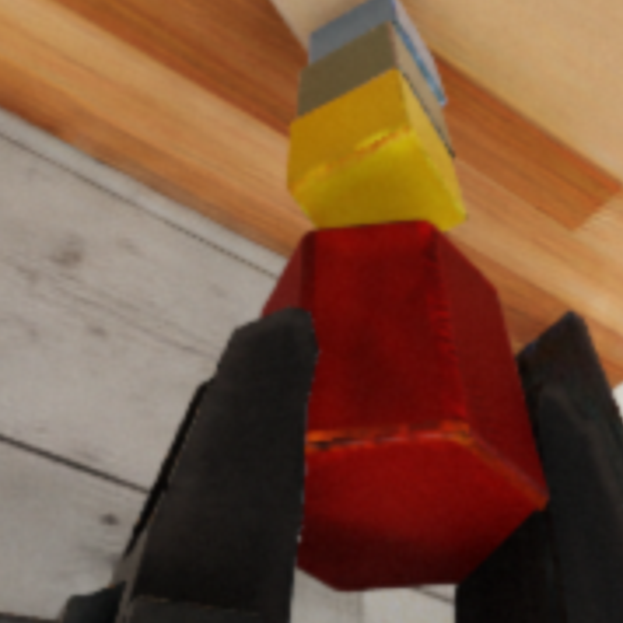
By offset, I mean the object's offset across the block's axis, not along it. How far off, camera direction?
2.0 mm too far from the camera.
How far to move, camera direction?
2.0 mm toward the camera.
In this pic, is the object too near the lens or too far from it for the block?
Too far
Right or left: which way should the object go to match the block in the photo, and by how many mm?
Right, 2.0 mm
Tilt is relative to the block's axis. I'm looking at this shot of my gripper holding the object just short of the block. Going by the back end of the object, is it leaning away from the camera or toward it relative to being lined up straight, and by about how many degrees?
Away from the camera, 3°
